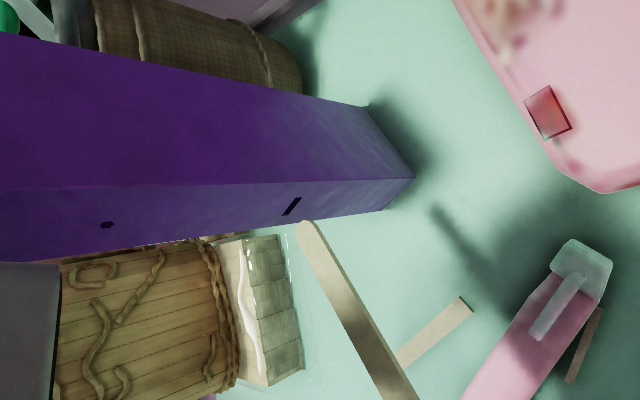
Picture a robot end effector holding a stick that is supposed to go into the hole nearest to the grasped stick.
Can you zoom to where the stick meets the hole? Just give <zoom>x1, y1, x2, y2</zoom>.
<zoom>240, 160, 430, 350</zoom>
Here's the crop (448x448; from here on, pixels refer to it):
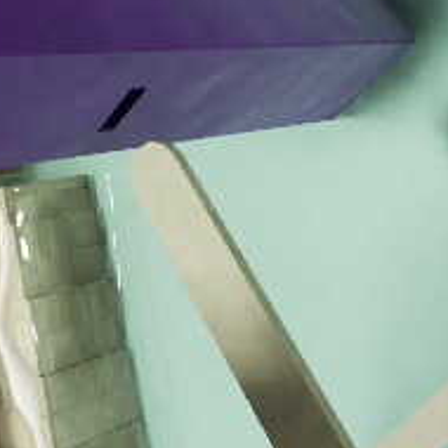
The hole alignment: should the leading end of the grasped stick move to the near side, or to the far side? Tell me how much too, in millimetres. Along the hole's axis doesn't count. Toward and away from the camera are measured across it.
far side, 5 mm
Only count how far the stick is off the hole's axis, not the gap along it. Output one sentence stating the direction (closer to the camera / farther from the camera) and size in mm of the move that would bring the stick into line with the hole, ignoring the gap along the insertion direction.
Move it 5 mm farther from the camera.
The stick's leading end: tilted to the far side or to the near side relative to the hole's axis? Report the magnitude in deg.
0°
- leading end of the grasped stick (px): [143, 147]
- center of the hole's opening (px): [121, 110]
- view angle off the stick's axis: 68°
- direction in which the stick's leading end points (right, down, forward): [-0.48, -0.78, 0.40]
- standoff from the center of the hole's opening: 9 mm
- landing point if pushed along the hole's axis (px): [115, 97]
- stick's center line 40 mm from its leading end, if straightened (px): [288, 410]
